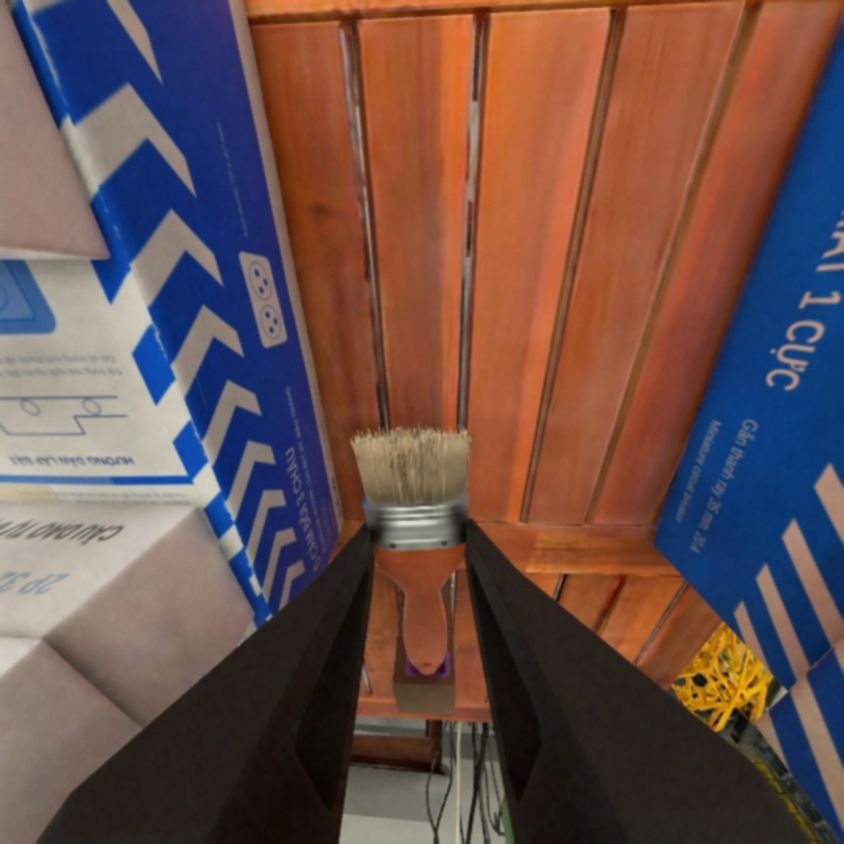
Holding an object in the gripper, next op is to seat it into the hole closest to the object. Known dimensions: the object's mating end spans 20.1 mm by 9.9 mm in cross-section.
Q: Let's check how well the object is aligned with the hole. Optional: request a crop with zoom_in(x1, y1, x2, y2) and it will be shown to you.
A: zoom_in(350, 550, 490, 690)
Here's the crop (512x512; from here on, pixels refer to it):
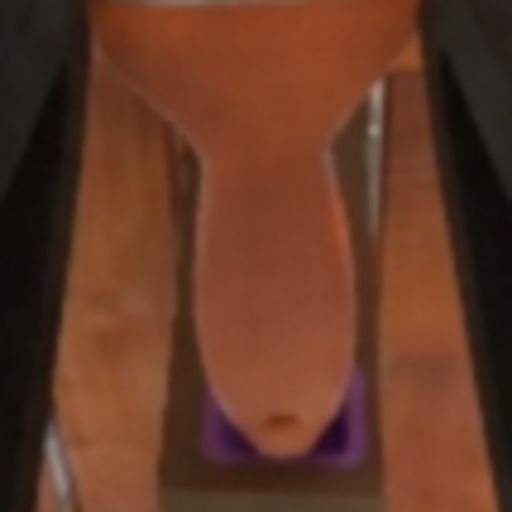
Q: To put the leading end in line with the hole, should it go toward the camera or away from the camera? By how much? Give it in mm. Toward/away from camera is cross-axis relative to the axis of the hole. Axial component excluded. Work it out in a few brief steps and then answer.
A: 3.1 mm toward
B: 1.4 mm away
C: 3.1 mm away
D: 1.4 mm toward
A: Leading end at (284, 429), hole at (283, 410)
Gap along the axis ≈ 1.6 mm
Pushed straight in, it lands at (284, 434)
Its miss has a component of 23.8 px toward the camera
Scale that way ≈ 7.69 px/mm
Offset = 23.8 / 7.69 = 3.1 mm
Final answer: C
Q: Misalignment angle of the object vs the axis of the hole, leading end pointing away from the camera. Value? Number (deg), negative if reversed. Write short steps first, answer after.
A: Leading end at (284, 429)
50 mm back along its center line: (273, 272)
If it were straight, that would be at (273, 245)
The difference has a component of 26.6 px toward the camera
At about 8.02 px/mm, that's 26.6 / 8.02 = 3.3 mm
Its back end leans asin(3.3 / 50) = 4° that way, so its leading end points away from the camera
Final answer: +4
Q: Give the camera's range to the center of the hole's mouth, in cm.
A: 21.6 cm
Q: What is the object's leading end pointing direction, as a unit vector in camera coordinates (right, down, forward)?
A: [0.04, 0.87, 0.49]
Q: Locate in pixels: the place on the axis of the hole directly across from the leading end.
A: (283, 405)
